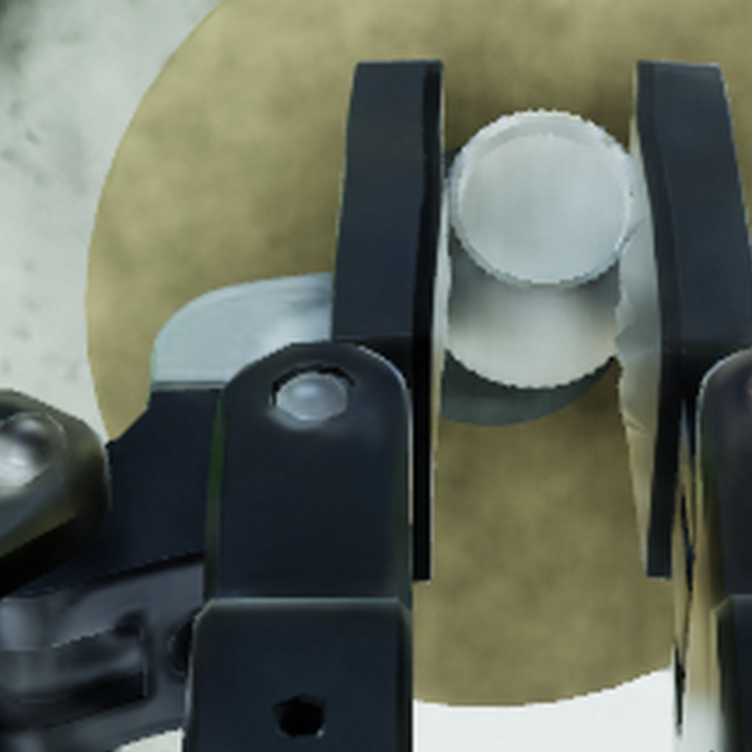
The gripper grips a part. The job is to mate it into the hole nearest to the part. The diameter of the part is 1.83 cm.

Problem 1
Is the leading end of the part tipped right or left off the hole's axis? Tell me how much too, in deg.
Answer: Left, 2°
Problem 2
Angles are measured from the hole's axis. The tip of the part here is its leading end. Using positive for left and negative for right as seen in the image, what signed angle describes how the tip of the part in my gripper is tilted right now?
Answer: 2°
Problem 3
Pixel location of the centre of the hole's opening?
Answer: [494, 283]
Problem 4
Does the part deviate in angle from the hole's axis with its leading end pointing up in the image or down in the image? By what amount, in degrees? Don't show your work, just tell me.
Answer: Down, 12°
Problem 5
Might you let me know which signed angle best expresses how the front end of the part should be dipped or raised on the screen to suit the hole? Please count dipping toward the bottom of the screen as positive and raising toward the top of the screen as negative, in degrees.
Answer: -12°
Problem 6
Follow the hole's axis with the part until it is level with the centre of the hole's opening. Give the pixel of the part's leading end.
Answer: [533, 290]
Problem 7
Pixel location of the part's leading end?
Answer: [533, 285]
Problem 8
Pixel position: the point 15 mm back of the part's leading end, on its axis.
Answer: [540, 221]
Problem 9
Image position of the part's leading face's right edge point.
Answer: [642, 287]
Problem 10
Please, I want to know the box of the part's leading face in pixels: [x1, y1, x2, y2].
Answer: [423, 184, 642, 389]
